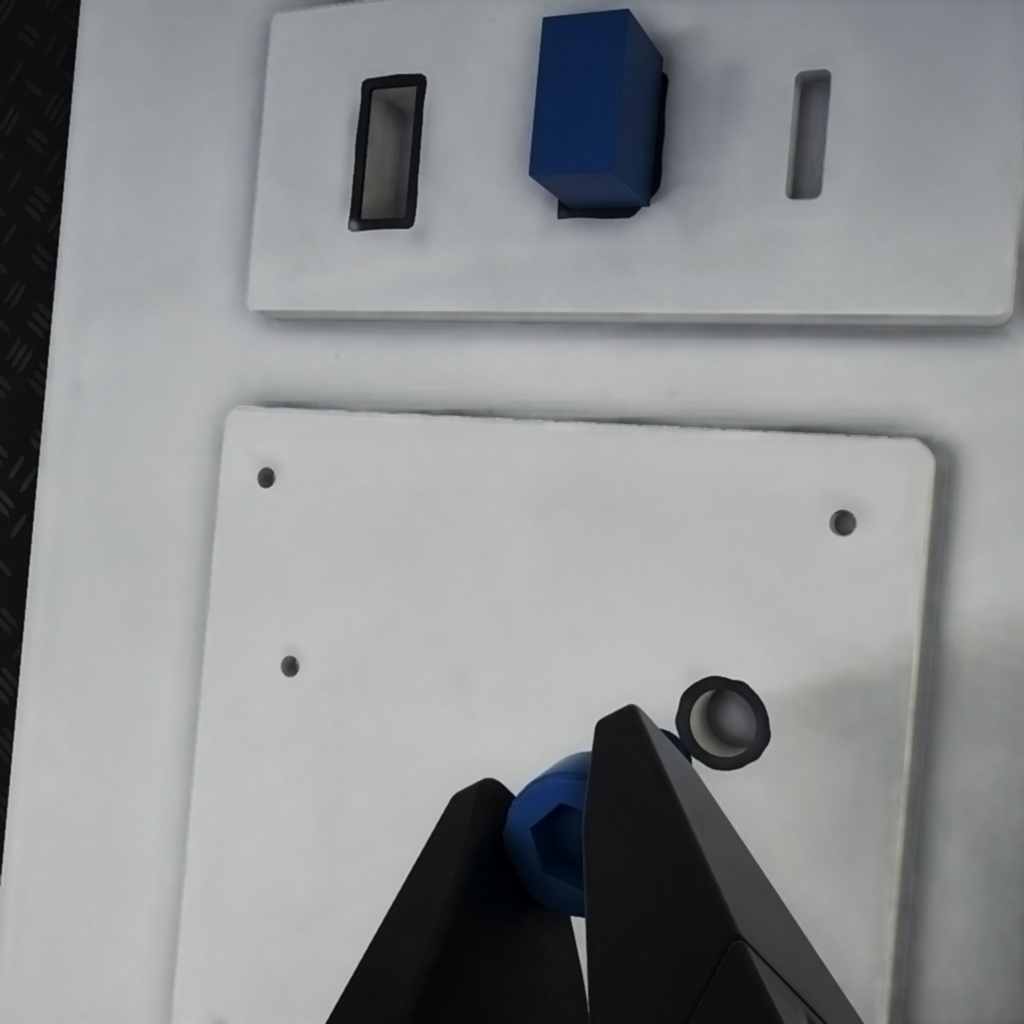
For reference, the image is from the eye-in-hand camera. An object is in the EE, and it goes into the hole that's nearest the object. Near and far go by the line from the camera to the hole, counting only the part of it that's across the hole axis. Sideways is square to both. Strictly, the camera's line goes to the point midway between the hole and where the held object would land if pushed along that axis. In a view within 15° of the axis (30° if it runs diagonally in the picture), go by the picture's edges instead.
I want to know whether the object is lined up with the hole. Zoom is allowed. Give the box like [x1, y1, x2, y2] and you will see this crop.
[560, 620, 770, 830]
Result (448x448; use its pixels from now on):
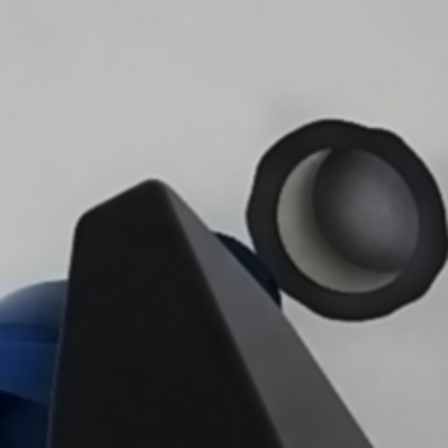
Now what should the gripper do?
Swing the object's tail end 5° up in the image, pivoting on its leading end. Then guide it straight in.
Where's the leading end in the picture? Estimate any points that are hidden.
(204,306)
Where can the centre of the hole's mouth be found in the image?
(345,220)
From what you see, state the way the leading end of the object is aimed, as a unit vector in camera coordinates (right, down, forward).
[0.37, -0.05, 0.93]
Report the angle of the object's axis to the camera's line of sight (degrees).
21°
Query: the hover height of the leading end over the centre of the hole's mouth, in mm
32 mm
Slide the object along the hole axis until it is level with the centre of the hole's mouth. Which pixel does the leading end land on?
(351,226)
